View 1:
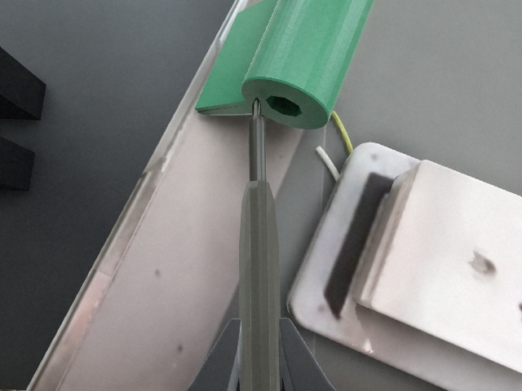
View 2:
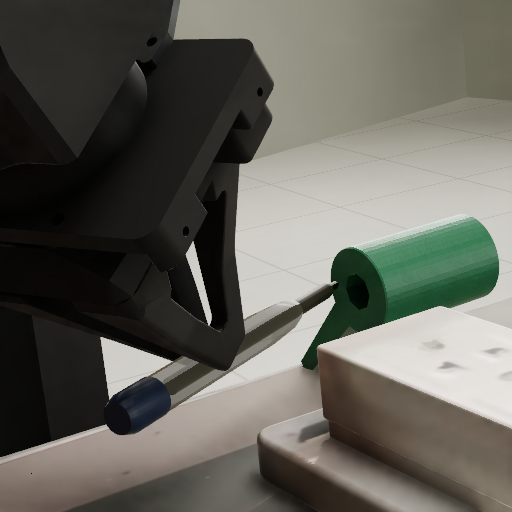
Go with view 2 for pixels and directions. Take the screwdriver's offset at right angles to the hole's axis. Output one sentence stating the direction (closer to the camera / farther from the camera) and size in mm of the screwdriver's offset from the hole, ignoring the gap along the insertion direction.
The screwdriver is 8.5 mm farther from the camera.
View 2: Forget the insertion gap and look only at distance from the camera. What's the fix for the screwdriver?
Move it toward the camera.
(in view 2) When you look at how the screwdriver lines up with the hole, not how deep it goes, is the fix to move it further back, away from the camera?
No
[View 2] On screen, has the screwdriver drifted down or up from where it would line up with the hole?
Up
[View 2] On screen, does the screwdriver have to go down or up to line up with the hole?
Down
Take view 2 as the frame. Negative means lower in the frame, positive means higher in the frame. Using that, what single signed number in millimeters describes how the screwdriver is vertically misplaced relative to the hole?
+5.1 mm
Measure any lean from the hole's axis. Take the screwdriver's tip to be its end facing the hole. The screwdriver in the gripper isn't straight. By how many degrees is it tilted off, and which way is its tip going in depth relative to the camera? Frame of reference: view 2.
21°, tip away from the camera
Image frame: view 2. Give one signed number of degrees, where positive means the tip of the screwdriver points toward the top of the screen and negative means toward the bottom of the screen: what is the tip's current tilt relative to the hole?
8
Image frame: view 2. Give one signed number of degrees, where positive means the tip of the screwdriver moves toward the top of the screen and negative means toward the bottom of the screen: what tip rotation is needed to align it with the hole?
-8
